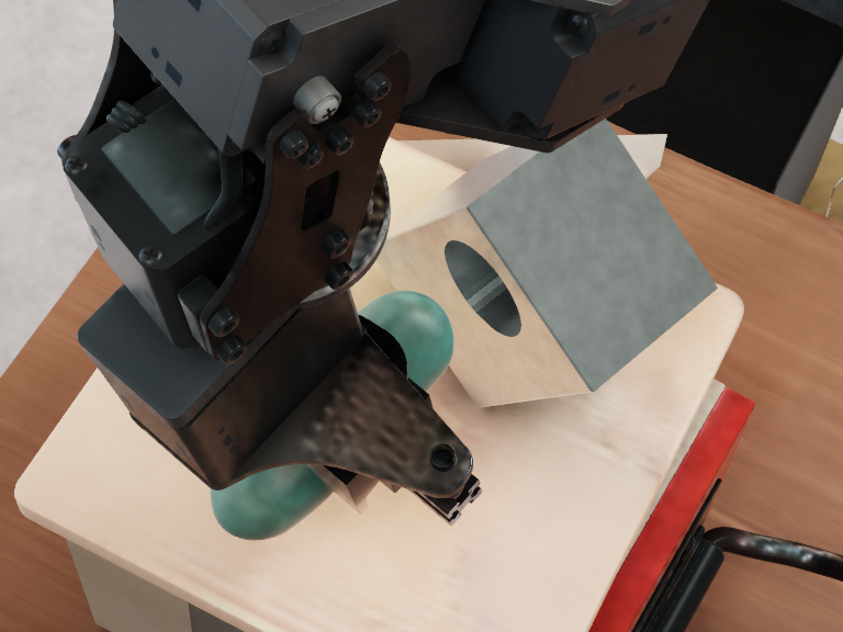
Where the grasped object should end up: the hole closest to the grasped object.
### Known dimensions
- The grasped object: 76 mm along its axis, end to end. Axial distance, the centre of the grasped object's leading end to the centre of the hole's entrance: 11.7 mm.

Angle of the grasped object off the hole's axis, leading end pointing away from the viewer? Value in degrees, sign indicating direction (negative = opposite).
-10
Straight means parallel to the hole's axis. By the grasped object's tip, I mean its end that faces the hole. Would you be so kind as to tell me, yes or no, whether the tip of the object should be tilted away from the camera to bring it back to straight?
Yes
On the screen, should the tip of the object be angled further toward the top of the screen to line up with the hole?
No
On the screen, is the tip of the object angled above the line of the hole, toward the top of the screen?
Yes
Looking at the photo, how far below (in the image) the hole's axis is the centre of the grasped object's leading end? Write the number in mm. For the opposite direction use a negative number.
-3.7
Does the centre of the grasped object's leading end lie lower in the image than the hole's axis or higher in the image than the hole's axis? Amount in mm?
higher, 3.7 mm
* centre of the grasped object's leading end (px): [438, 304]
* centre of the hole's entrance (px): [482, 289]
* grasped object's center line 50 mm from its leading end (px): [297, 449]
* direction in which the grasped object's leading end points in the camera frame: [0.68, -0.70, 0.20]
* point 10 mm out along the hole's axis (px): [453, 311]
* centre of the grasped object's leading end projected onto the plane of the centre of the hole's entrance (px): [472, 278]
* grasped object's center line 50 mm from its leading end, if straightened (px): [284, 424]
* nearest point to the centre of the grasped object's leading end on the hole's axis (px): [448, 315]
